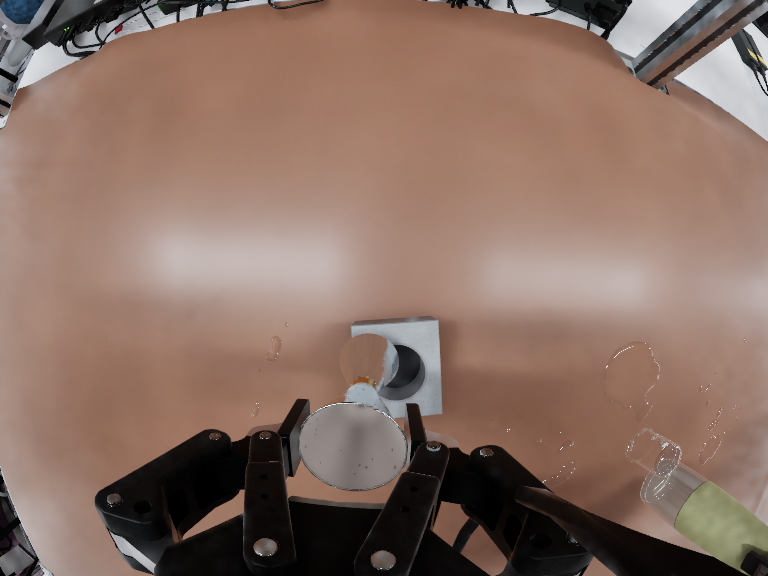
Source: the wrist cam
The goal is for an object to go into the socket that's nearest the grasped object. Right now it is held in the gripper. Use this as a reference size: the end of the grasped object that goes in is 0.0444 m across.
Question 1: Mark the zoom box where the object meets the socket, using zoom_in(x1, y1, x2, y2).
zoom_in(310, 270, 520, 480)
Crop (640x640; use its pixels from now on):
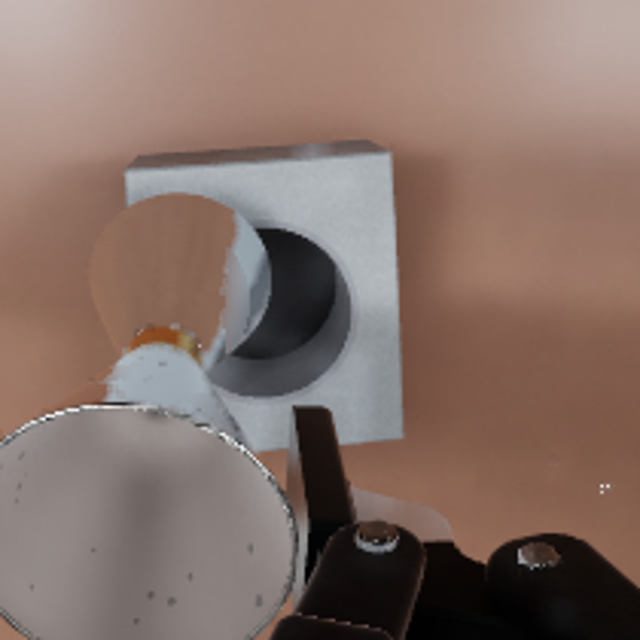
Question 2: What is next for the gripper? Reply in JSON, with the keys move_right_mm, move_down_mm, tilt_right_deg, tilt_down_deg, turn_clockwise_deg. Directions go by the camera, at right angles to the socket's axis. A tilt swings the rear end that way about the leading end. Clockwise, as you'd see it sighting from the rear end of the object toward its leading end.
{"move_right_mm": 20.7, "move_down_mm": 11.2, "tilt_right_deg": 1, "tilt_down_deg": -7, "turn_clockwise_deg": 0}
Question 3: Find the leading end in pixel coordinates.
(180, 280)
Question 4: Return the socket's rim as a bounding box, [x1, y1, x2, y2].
[174, 227, 351, 397]
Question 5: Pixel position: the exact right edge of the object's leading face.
(271, 280)
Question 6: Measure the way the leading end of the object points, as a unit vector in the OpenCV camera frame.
[0.02, -0.12, 0.99]
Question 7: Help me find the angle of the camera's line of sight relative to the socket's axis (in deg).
14 deg
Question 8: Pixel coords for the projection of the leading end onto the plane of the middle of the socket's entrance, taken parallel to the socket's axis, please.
(181, 271)
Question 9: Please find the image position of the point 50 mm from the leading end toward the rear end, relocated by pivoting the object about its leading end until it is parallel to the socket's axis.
(169, 332)
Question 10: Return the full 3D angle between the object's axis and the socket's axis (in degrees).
8 deg
